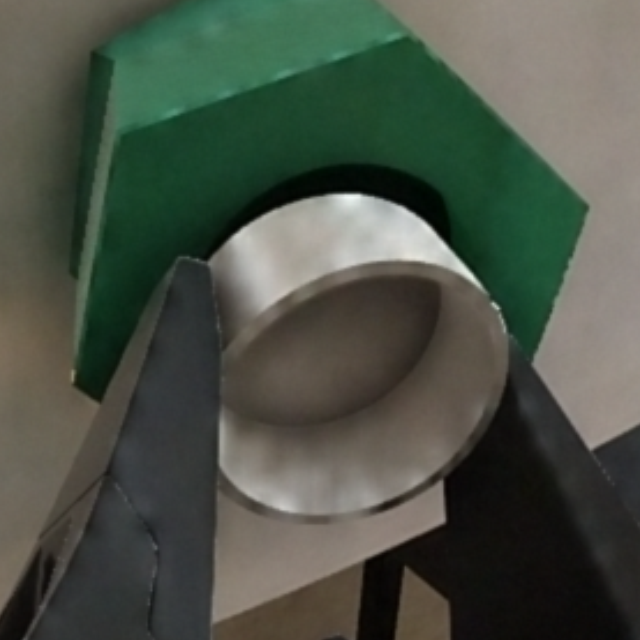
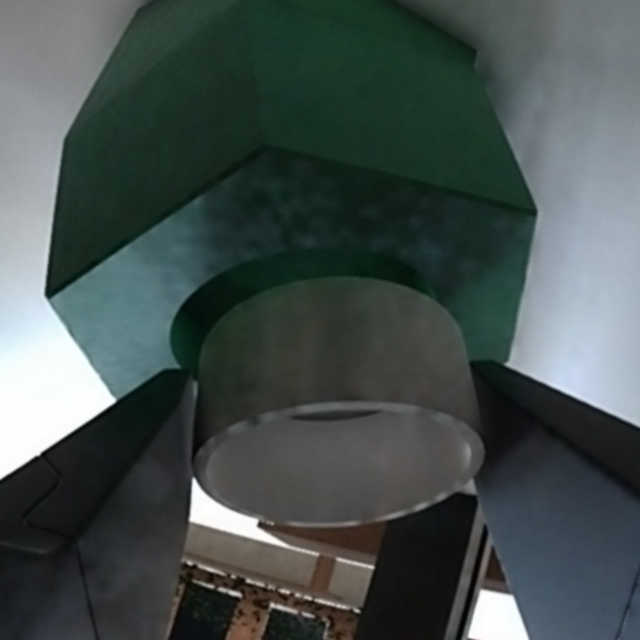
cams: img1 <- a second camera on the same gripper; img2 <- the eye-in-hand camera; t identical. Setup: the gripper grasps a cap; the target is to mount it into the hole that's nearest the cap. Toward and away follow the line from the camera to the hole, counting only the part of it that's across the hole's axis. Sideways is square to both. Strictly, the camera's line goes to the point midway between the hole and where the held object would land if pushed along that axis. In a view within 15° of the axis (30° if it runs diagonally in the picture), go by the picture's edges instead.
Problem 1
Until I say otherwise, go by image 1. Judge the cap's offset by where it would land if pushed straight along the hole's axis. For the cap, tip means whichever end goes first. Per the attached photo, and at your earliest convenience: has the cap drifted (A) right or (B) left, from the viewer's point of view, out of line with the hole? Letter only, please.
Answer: B

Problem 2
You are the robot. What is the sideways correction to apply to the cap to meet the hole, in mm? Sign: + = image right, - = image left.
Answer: +3.3 mm

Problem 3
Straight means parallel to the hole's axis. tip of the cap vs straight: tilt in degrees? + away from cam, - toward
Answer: -4°

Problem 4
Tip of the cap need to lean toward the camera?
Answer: No

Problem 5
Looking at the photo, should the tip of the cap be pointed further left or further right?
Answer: It should be pointed further right.

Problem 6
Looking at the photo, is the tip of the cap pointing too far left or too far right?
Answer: It's pointing too far left.

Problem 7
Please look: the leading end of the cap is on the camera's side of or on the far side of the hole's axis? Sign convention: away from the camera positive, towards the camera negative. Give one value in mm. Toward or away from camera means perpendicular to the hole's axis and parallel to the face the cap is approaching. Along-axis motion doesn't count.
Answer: -1.3

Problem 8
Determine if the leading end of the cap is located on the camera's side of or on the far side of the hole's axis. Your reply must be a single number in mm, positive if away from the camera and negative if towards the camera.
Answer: -1.3
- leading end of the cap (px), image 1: (315, 316)
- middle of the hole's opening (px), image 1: (335, 300)
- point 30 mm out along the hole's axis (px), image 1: (388, 430)
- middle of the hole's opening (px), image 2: (306, 336)
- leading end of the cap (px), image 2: (332, 352)
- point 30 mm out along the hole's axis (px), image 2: (333, 529)
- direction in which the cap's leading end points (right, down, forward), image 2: [-0.01, -0.78, 0.62]
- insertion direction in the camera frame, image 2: [-0.10, -0.79, 0.60]
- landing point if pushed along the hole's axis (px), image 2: (328, 330)
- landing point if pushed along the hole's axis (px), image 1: (310, 301)

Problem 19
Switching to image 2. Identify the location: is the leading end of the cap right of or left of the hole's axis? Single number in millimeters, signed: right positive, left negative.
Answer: 3.5

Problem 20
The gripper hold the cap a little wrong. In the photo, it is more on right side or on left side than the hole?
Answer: Right side

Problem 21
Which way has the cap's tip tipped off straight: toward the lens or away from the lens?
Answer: Away from the lens, by 2°.

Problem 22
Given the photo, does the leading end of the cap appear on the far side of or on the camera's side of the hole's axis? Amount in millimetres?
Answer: 0.7 mm to the camera's side

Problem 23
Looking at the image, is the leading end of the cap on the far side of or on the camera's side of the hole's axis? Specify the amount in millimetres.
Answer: 0.7 mm to the camera's side
